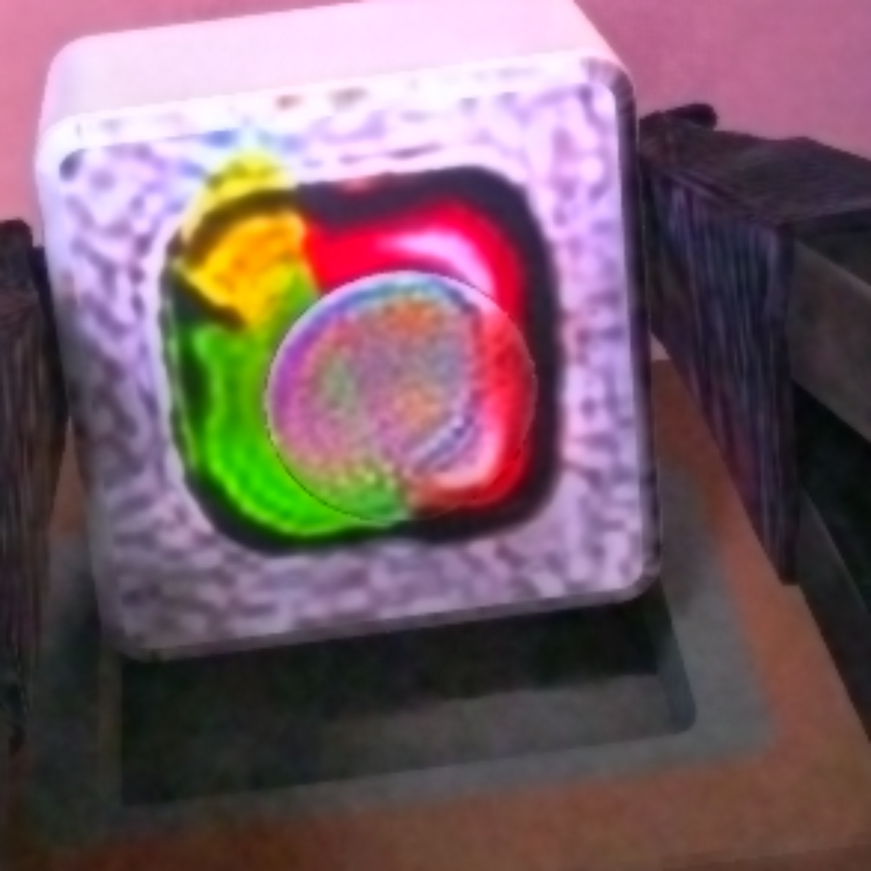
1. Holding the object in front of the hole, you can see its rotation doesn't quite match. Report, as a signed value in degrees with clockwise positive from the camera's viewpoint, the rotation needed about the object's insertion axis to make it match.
+2 degrees
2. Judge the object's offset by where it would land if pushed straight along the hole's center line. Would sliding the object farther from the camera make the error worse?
Yes
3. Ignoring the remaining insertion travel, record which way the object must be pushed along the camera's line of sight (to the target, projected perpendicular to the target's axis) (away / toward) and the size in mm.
Toward, 3 mm
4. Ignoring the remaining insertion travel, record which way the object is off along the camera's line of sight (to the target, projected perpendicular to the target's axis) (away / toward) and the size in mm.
Away, 3 mm
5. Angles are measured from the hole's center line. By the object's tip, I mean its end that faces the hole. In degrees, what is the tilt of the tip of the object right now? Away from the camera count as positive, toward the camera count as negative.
-16°
